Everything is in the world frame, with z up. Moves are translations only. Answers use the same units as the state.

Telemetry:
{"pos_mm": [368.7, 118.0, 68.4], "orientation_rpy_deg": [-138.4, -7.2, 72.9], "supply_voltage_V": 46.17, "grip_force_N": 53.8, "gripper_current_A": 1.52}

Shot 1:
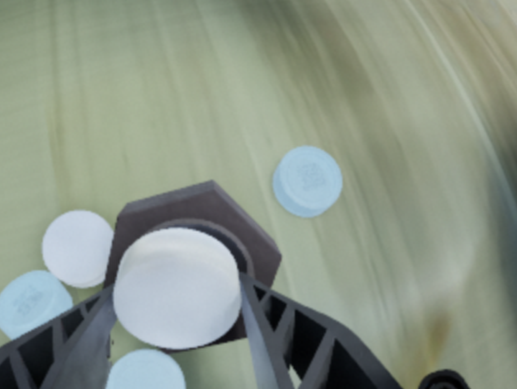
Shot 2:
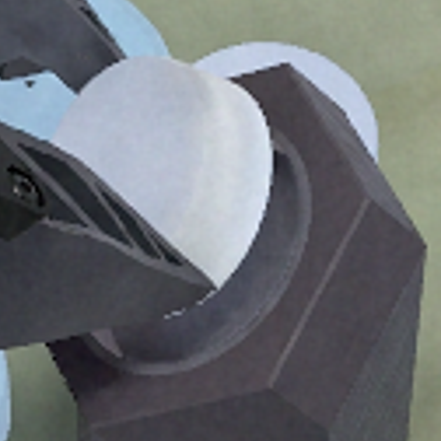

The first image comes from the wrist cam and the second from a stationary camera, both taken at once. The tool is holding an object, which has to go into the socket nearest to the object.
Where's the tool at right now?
[368.7, 118.0, 68.4]
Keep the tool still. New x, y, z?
[368.7, 118.0, 68.4]
